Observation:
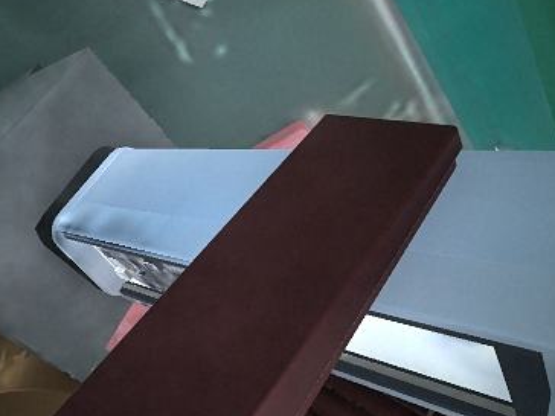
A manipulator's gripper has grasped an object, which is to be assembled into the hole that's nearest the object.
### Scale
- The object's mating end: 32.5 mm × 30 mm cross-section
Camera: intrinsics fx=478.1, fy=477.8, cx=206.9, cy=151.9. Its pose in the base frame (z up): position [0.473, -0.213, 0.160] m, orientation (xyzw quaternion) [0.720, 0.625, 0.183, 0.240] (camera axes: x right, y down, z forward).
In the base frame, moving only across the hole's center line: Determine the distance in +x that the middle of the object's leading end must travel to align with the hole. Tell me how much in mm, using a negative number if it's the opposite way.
-0.2
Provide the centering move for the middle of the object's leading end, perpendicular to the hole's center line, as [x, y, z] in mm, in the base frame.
[-0.2, 0.2, -0.4]
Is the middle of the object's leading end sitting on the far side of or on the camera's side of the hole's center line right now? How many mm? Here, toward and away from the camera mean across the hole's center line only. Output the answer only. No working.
Camera's side, 0.3 mm
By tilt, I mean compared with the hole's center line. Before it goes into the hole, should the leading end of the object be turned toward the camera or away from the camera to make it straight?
away
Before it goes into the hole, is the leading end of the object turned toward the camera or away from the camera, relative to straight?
toward
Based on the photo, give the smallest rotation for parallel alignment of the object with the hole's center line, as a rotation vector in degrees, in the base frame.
[1, -3, 5]
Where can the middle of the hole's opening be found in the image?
(108, 217)
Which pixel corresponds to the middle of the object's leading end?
(117, 219)
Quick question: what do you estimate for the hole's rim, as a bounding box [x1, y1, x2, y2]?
[28, 137, 171, 300]
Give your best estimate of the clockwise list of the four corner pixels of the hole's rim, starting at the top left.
(105, 137), (171, 206), (111, 300), (28, 232)
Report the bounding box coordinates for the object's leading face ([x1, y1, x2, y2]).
[41, 138, 177, 301]
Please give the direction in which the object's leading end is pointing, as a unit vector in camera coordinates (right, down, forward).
[-0.72, -0.01, 0.69]
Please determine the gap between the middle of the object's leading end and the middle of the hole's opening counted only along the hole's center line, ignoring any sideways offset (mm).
5.3 mm
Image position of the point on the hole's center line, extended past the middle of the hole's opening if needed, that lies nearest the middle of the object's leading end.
(118, 218)
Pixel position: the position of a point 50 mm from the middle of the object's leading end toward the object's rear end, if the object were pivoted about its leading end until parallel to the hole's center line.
(254, 226)
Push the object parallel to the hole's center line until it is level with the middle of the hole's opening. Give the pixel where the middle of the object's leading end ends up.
(107, 219)
